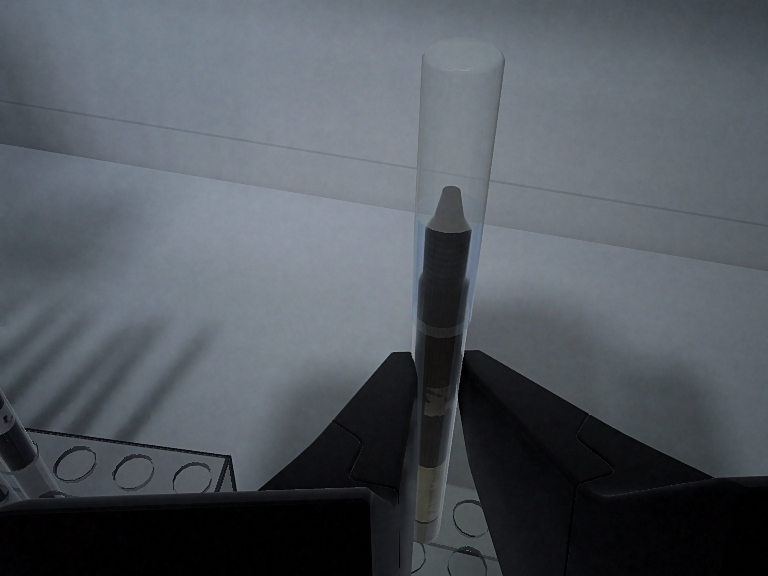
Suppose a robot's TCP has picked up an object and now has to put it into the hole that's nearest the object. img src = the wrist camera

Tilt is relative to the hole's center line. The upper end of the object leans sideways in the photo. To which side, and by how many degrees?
Left, 4.8°

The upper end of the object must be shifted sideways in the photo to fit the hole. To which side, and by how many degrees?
Right, 4.8°

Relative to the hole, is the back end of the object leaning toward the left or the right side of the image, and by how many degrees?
Toward the left side, 4.8 degrees

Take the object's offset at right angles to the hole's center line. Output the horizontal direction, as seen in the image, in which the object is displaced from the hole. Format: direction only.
right

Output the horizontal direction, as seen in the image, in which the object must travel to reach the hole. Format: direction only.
left

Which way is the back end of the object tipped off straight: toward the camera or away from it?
The back end is tipped toward the camera.

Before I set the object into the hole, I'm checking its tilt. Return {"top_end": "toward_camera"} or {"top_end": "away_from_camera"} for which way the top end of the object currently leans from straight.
{"top_end": "toward_camera"}
